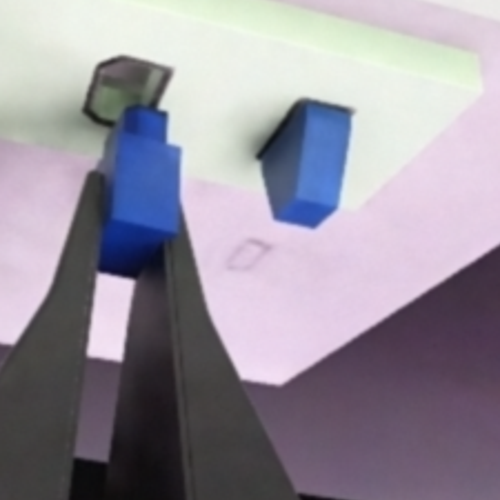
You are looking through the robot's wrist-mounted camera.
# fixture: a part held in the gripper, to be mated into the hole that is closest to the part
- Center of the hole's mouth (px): (124, 95)
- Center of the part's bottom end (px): (133, 130)
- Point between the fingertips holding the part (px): (129, 197)
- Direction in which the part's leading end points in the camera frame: [0.04, -0.87, 0.49]
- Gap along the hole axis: 4.3 mm
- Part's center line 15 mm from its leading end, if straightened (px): (127, 197)
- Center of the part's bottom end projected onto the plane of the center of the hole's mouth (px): (135, 112)
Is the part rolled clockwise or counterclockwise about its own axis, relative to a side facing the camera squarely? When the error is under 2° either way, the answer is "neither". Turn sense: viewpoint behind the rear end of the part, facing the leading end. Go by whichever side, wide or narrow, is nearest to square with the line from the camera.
Clockwise
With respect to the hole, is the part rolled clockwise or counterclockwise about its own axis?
Clockwise
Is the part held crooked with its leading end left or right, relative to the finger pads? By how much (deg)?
0°
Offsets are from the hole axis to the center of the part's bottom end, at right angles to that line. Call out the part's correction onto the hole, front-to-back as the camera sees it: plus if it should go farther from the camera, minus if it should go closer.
-5.0 mm
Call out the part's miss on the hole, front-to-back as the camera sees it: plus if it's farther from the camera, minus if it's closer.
+5.0 mm
